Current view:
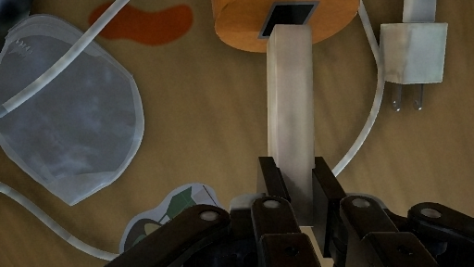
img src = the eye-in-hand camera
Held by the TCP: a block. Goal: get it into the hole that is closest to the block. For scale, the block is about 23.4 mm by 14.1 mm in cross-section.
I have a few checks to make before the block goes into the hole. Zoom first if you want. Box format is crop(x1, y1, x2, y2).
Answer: crop(200, 7, 460, 267)
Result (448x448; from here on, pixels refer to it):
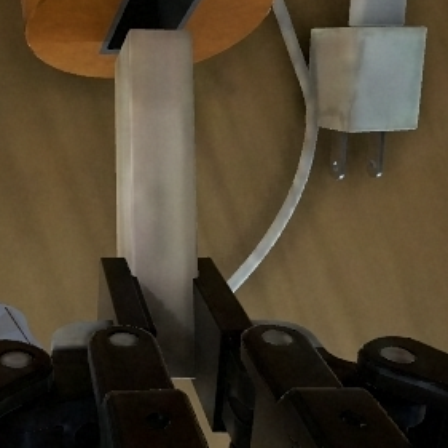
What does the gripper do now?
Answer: Tilt the block's tail end 8° to the right and 7° toward the viewer, pivoting on its leading end. Twist it 6° clockwise, as seen from its tail end. Move the block 3.5 mm away from the viewer. Then push it straight in.
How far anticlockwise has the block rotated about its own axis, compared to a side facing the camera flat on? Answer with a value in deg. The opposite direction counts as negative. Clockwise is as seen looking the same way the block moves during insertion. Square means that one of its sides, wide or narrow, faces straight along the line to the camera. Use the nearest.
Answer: -11
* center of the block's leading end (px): [150, 46]
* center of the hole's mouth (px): [149, 23]
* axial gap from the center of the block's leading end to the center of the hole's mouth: 7.7 mm
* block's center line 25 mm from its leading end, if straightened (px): [167, 147]
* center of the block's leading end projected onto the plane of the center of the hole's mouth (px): [146, 17]
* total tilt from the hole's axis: 10°
